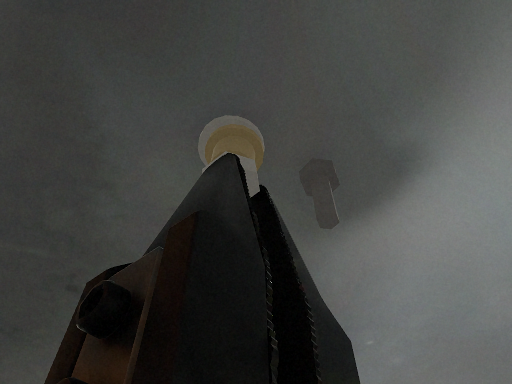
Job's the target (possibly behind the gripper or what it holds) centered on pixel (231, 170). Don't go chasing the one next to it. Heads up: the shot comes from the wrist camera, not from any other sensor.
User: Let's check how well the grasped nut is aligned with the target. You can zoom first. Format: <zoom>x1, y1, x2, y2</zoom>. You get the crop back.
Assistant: <zoom>180, 130, 280, 230</zoom>
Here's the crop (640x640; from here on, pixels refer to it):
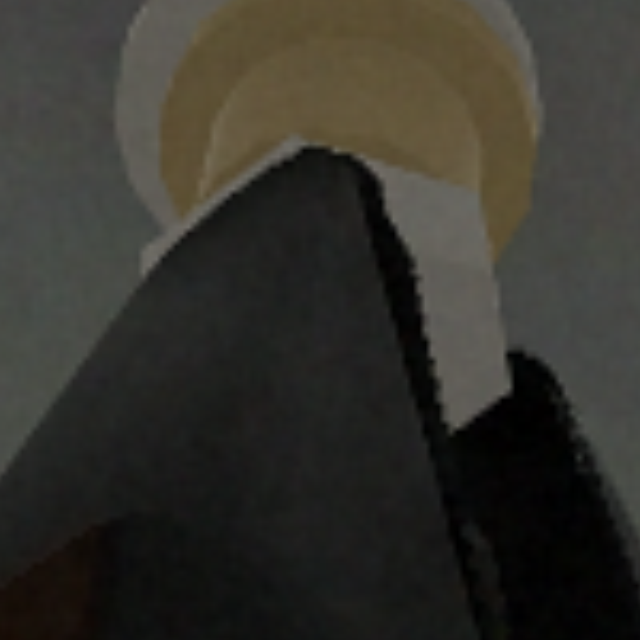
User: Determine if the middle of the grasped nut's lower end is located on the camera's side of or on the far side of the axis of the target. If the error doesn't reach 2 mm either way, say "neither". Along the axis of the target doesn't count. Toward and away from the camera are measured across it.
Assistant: neither
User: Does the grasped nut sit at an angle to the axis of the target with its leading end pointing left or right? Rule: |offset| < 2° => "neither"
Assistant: Left
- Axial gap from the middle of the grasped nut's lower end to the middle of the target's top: 2.1 mm
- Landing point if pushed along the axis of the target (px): (333, 268)
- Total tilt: 6°
